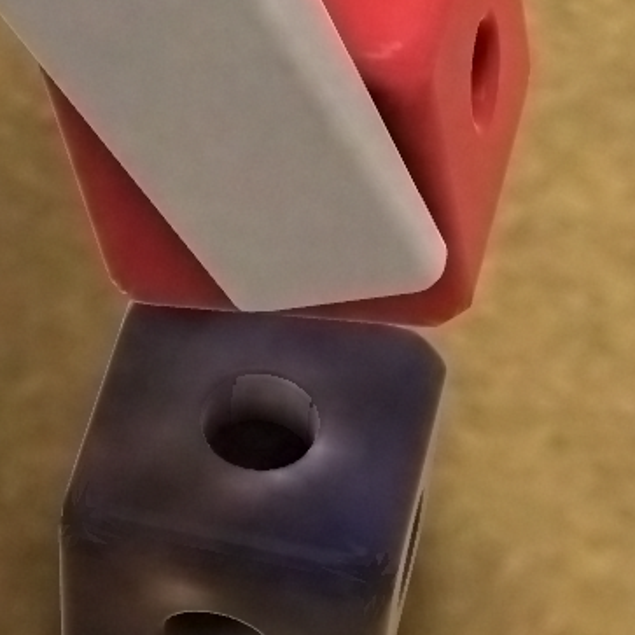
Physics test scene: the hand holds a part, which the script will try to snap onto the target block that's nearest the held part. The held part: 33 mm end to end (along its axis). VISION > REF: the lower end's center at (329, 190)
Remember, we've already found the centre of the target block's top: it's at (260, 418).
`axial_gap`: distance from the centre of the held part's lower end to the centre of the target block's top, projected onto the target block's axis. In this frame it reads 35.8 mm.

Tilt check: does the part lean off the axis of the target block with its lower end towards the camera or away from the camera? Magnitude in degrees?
towards, 1.1°
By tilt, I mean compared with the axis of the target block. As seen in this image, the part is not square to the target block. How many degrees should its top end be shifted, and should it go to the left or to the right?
12.5 degrees, to the right
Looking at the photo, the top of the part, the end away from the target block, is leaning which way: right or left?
left
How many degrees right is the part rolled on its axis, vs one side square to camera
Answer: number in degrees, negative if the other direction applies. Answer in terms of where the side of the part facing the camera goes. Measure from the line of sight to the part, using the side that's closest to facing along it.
-23.0
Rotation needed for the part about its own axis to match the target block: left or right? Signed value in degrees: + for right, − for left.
+1.2
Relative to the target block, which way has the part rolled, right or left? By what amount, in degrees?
left, 1.2°
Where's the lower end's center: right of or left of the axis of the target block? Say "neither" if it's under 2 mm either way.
right
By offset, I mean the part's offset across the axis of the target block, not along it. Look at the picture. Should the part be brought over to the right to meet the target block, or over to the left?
left
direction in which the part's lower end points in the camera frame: [0.13, 0.59, 0.80]
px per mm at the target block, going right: 9.9
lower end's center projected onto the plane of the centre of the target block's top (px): (309, 423)
